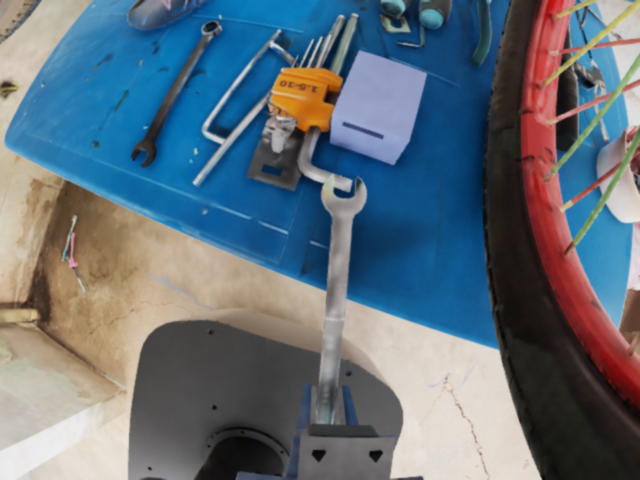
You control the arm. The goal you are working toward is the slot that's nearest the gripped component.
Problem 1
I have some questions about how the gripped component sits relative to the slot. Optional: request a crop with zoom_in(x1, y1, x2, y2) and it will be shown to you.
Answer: zoom_in(180, 60, 460, 340)
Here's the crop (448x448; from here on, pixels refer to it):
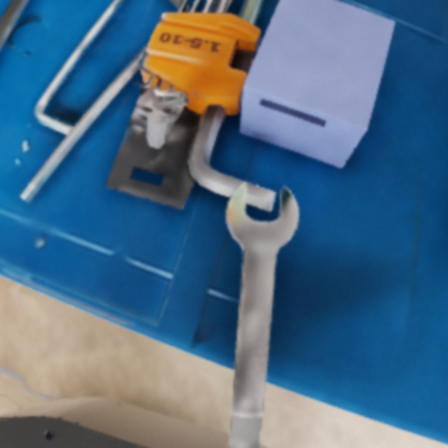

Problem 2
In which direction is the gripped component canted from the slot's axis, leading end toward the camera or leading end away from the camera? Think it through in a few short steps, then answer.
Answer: If it were straight, the gripped component would be seen about 70° from end-on
It's seen about 73° from end-on
Its tail end leans 73 - 70 = 3° away from the camera, so its leading end points toward the camera
So: Toward

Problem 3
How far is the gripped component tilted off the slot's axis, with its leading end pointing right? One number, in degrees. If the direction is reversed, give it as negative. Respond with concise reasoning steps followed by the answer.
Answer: Leading end at (264, 185)
50 mm back along its center line: (255, 313)
If it were straight, that would be at (221, 305)
The difference has a component of 34.7 px right
At about 2.67 px/mm, that's 34.7 / 2.67 = 13.0 mm
Its tail end leans asin(13.0 / 50) = 15° that way, so its leading end points left
So: -15

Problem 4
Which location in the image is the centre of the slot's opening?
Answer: (292, 112)

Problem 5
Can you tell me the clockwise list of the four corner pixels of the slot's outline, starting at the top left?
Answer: (259, 97), (326, 120), (324, 127), (258, 104)

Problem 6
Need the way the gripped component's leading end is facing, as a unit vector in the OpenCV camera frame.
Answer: [0.08, -0.99, 0.08]

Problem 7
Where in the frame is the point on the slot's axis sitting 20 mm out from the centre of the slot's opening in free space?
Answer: (278, 152)

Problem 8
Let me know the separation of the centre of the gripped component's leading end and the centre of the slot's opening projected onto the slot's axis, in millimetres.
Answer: 36.4

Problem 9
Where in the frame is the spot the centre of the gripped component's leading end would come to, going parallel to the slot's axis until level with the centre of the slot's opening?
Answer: (291, 109)
